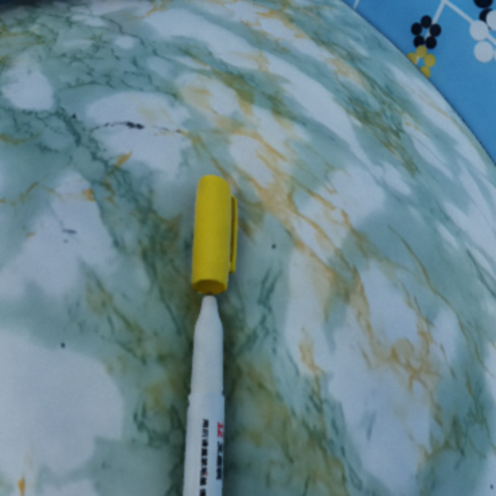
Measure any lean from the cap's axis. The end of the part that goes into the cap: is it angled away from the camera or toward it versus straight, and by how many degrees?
Away from the camera, 2°

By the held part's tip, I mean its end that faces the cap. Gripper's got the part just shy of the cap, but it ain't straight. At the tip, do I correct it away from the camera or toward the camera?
Toward

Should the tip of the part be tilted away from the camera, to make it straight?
No

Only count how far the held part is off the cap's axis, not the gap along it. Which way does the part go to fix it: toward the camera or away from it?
Toward the camera, 2.0 mm.
